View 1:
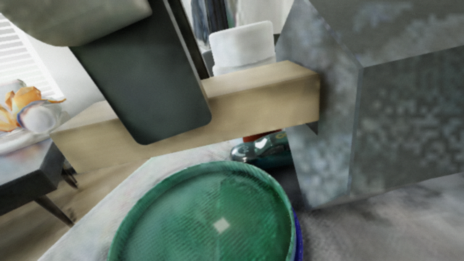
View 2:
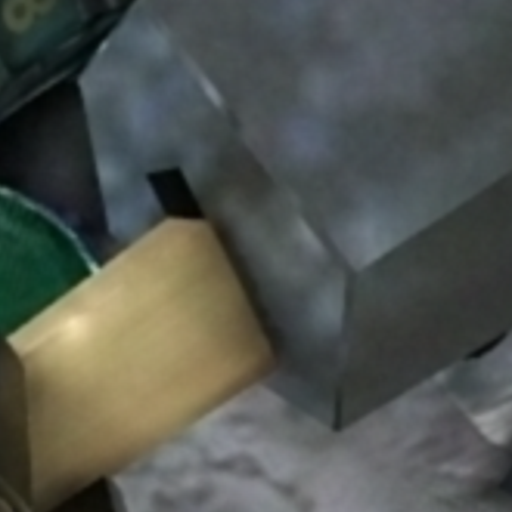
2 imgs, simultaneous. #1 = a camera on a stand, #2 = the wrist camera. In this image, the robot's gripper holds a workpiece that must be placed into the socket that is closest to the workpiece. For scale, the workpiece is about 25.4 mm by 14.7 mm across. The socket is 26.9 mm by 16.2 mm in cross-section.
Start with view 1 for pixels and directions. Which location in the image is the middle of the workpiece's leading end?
[302, 86]
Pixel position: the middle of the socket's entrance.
[301, 101]
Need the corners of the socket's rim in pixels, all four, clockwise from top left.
[288, 74], [318, 91], [317, 136], [290, 108]
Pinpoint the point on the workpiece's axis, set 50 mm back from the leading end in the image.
[161, 118]
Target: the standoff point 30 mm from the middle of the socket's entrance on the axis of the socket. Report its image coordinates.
[226, 118]
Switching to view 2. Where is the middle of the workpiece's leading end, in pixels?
[225, 289]
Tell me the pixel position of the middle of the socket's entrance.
[199, 247]
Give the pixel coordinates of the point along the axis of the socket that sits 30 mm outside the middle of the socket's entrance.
[47, 354]
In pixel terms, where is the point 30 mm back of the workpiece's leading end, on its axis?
[65, 402]
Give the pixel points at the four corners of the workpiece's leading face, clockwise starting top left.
[169, 215], [210, 218], [283, 367], [236, 342]
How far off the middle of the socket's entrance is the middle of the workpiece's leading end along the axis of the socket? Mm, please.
1.7 mm
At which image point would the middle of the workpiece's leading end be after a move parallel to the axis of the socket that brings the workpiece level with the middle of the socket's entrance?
[235, 283]
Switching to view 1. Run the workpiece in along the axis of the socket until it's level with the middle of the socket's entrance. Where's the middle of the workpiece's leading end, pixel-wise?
[307, 85]
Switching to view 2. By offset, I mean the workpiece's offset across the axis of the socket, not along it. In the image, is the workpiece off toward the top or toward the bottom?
Bottom
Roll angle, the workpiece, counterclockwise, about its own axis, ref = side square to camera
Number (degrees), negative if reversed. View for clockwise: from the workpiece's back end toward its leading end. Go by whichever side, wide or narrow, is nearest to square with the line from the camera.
-23.5
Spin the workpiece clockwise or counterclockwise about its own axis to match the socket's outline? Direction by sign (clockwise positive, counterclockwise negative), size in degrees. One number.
-1.2
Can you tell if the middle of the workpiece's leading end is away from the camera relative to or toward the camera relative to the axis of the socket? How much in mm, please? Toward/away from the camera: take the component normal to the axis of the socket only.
toward, 5.6 mm
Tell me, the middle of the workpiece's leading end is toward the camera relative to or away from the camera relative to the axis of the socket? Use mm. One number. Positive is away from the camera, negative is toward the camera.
-5.6
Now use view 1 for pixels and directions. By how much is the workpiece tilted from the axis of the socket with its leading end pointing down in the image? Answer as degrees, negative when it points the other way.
0.0
